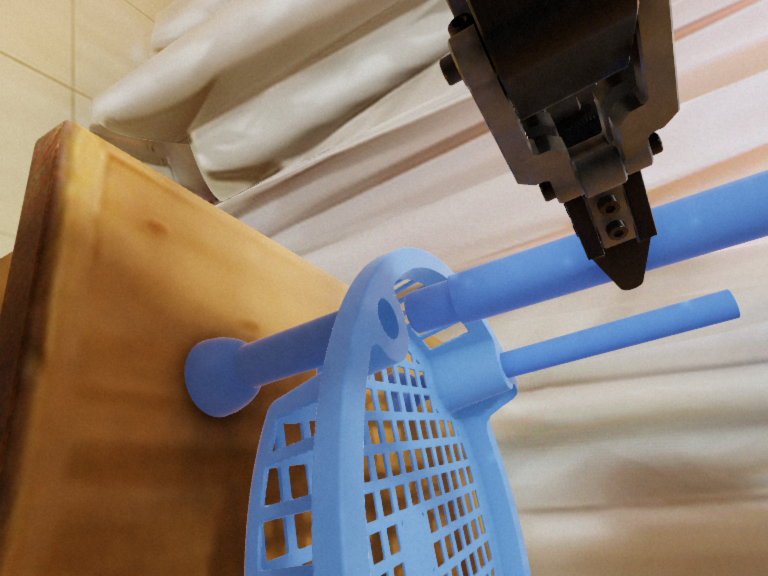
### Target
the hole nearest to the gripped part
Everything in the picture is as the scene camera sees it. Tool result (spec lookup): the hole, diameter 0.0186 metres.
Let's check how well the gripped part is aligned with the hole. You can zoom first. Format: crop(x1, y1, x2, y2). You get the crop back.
crop(300, 210, 560, 470)
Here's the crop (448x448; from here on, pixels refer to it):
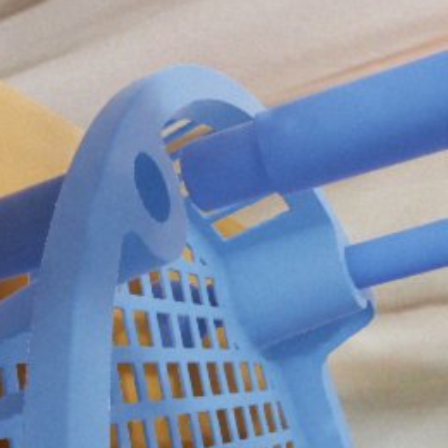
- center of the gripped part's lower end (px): (192, 178)
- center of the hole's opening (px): (152, 187)
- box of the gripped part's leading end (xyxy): [177, 144, 207, 214]
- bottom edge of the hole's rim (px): (164, 222)
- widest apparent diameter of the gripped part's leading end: 73 px
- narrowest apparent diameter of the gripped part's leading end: 21 px
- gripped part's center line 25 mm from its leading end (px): (289, 148)
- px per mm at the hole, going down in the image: 3.9
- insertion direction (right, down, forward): [-0.87, 0.32, 0.37]
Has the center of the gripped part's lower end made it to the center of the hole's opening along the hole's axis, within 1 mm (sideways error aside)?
no
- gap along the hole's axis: 12.2 mm
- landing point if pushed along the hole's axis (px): (149, 193)
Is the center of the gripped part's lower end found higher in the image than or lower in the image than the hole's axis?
lower
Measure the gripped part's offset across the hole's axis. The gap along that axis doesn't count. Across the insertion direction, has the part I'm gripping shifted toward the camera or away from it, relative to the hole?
It has shifted toward the camera.
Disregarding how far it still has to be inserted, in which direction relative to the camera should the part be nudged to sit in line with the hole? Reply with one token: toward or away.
away
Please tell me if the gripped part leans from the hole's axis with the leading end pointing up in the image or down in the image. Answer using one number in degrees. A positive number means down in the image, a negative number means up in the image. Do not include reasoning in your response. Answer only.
-1
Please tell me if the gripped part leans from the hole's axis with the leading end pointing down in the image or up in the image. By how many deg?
1 degree up
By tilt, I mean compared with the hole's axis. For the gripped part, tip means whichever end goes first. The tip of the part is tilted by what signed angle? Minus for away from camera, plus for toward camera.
+3°
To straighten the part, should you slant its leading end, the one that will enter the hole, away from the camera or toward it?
away
